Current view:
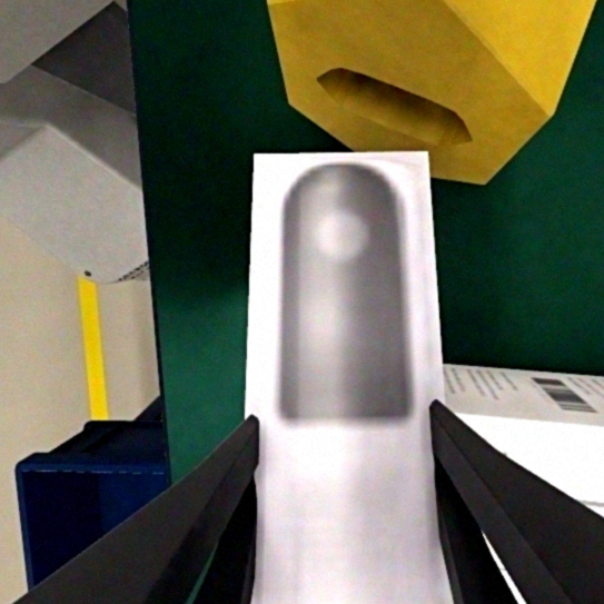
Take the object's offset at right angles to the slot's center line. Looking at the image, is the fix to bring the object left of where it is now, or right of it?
The fix is to bring it right.
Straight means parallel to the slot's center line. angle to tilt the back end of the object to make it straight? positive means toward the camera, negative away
-6°
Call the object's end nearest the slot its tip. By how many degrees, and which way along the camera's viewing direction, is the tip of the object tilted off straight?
6° away from the camera
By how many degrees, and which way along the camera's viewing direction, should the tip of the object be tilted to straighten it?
6° toward the camera
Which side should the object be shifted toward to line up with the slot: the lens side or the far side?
the far side
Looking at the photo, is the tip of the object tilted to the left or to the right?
To the left.
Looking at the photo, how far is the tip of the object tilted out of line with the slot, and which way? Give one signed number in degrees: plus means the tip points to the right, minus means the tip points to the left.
-24°
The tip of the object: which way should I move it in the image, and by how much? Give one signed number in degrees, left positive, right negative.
-24°
